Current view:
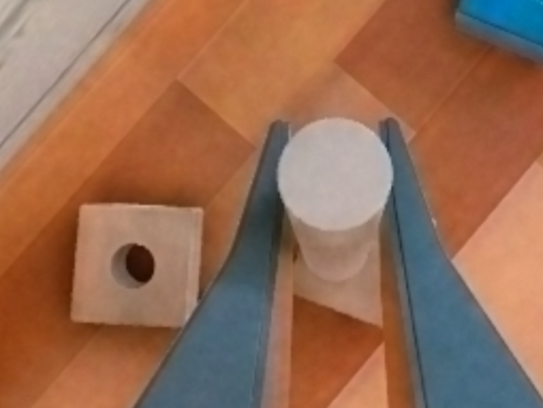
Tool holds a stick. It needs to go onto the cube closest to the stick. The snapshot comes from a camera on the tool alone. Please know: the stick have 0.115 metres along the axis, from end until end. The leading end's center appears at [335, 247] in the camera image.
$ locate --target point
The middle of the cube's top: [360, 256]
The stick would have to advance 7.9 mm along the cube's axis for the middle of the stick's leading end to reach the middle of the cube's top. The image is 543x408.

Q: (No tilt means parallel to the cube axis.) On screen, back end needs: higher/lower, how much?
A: Lower, 9°
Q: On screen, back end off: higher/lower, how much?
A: Higher, 9°
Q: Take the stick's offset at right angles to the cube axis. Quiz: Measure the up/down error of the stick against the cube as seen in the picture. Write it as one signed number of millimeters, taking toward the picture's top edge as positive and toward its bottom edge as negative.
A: +3 mm
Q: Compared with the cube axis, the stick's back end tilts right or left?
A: Right
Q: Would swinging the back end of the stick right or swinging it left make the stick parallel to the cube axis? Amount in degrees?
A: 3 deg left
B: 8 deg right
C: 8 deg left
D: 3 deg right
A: A
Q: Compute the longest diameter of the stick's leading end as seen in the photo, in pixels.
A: 66
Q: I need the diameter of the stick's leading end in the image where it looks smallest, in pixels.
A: 65
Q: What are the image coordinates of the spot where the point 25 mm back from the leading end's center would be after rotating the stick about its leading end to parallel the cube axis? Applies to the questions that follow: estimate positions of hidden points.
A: [327, 255]
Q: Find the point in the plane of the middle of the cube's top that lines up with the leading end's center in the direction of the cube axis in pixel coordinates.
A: [337, 245]
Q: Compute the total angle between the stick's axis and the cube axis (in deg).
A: 10
